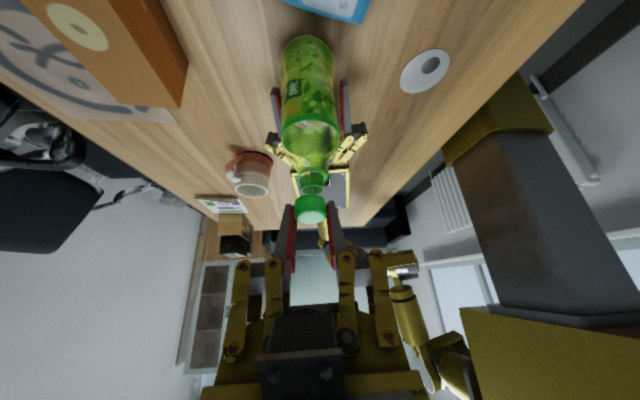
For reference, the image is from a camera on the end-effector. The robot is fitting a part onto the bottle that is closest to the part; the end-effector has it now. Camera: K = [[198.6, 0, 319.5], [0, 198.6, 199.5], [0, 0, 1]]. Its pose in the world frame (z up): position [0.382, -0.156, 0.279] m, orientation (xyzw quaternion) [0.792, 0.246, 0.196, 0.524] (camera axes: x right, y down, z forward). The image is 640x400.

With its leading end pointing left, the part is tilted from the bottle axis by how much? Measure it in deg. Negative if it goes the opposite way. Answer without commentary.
0.5
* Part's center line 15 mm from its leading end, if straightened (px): (310, 217)
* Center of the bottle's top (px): (312, 190)
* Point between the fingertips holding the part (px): (310, 213)
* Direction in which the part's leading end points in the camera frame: [-0.06, -0.86, 0.51]
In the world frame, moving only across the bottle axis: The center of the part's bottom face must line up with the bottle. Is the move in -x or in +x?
+x
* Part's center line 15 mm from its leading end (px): (310, 216)
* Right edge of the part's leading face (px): (324, 201)
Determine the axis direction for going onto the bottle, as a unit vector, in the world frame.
[0.00, 0.00, -1.00]
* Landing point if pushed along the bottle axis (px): (309, 189)
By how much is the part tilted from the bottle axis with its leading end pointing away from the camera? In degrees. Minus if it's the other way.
9.0
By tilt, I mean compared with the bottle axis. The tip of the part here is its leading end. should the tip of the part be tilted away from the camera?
no
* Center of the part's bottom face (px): (310, 201)
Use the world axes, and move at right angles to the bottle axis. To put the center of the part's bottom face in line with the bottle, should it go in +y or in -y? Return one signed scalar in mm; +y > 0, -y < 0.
-0.9
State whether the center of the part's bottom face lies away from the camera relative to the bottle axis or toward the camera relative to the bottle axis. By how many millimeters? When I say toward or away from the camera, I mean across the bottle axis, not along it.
Unclear from this view: probably between 11.0 mm toward and 1.0 mm toward. I'd look again from closer, or from another side.
